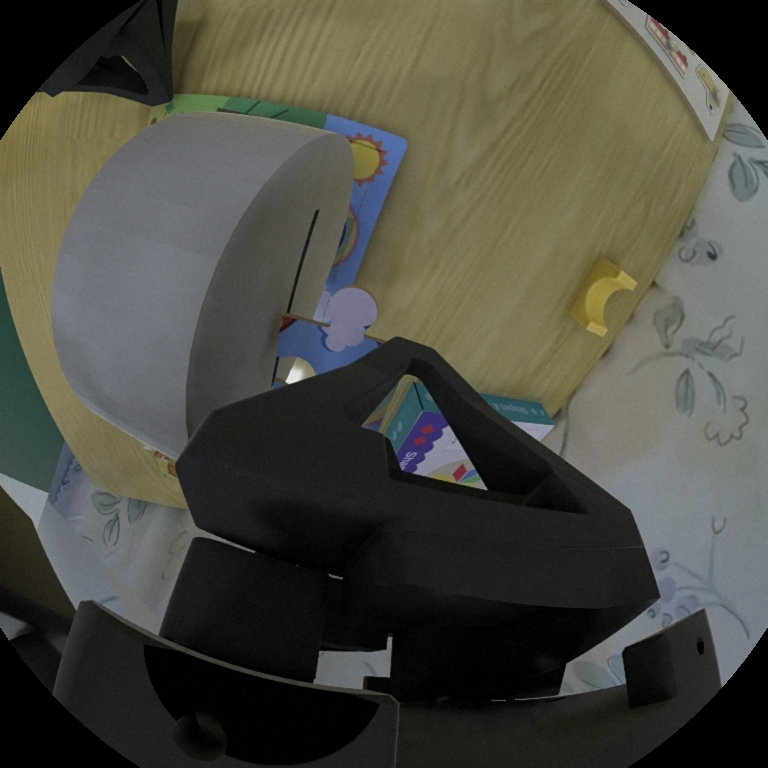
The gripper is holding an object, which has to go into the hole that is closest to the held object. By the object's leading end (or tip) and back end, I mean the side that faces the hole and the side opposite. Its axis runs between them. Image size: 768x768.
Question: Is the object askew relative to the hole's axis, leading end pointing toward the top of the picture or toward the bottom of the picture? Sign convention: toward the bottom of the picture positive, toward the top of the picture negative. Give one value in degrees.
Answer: 6
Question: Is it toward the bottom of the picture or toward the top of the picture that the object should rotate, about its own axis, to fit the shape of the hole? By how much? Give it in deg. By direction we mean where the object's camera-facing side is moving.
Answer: 0°
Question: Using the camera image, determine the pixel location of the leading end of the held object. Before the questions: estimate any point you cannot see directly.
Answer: (275, 367)
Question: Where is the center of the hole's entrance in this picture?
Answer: (288, 310)
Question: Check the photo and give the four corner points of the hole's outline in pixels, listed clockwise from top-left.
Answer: (315, 210), (319, 208), (274, 382), (270, 389)
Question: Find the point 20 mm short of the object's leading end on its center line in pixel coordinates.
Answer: (330, 382)
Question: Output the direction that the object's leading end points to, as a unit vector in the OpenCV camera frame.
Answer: [-0.95, -0.27, -0.13]
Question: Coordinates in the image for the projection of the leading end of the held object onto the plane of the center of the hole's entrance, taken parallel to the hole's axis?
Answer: (267, 363)
